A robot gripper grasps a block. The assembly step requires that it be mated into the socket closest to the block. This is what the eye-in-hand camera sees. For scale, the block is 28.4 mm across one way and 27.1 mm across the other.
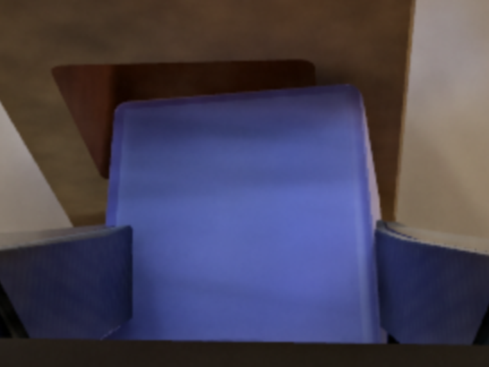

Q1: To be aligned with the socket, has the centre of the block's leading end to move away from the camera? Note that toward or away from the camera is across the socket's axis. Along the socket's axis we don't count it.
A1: no
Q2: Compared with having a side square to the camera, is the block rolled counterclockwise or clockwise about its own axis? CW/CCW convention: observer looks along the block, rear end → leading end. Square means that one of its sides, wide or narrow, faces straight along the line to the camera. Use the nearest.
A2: counterclockwise
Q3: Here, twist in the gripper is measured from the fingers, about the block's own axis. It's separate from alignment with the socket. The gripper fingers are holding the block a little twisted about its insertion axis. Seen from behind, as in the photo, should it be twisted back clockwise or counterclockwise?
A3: Clockwise
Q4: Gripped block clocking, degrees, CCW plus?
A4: +9°
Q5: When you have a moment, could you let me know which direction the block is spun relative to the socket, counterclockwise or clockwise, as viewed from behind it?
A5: Counterclockwise
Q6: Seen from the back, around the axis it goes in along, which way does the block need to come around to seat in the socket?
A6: Clockwise
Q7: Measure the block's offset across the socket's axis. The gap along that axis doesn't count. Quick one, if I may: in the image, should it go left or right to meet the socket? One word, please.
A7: left
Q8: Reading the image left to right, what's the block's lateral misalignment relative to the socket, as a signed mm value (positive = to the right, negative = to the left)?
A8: +6.9 mm
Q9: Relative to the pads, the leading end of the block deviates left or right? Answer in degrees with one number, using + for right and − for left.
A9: 0
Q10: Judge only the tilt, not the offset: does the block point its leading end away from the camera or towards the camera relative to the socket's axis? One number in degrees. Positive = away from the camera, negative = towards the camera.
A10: 1
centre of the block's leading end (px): (254, 147)
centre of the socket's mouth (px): (195, 126)
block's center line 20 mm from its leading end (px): (255, 316)
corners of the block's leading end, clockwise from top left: (111, 97), (360, 77), (378, 191), (170, 203)
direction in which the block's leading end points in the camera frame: [0.05, -0.81, 0.58]
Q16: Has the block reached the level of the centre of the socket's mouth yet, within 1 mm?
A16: yes
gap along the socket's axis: 0.8 mm
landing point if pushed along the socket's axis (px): (254, 141)
